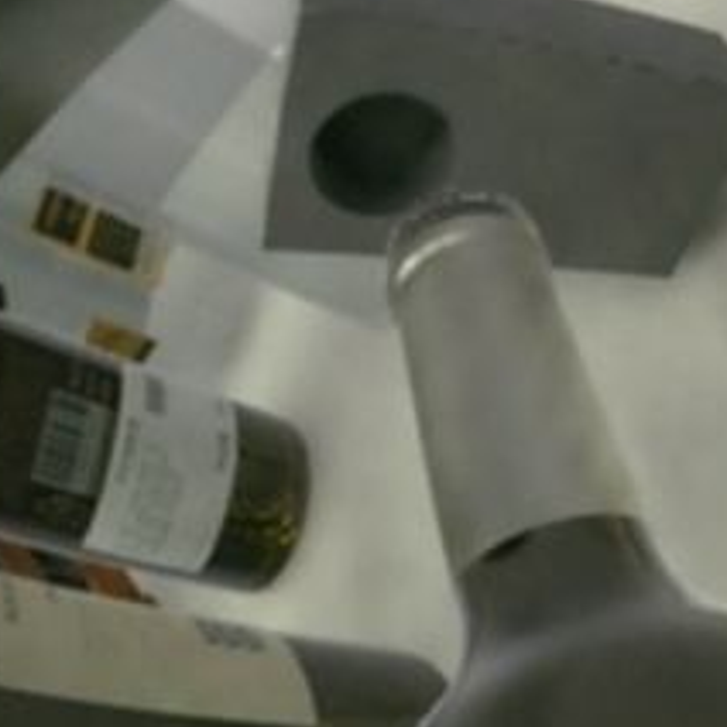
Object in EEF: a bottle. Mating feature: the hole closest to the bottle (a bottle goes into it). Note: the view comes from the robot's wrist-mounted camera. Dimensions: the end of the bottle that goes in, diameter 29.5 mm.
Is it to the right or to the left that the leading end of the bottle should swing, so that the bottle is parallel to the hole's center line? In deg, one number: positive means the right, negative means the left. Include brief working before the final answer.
Leading end at [458, 243]
50 mm back along its center line: [523, 465]
If it were straight, that would be at [518, 464]
The difference has a component of 4.8 px to the right
At about 6.75 px/mm, that's 4.8 / 6.75 = 0.7 mm
Its tail end leans asin(0.7 / 50) = 1° that way, so its leading end points to the left
Final answer: +1
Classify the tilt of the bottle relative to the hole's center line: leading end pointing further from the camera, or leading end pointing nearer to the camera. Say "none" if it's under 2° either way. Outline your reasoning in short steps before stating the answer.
If it were straight, the bottle would be seen about 42° from end-on
It's seen about 42° from end-on
Its tail end leans 42 - 42 = 0°
Final answer: none
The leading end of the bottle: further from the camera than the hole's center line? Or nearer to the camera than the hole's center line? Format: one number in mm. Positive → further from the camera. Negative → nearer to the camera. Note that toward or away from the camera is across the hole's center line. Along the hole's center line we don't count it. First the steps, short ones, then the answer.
Leading end at [458, 243], hole at [382, 157]
Gap along the axis ≈ 25.3 mm
Pushed straight in, it lands at [438, 165]
Its miss has a component of 20.1 px further from the camera
Scale that way ≈ 3.93 px/mm
Offset = 20.1 / 3.93 = 5.1 mm
Final answer: +5.1
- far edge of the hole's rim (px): [395, 214]
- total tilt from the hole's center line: 1°
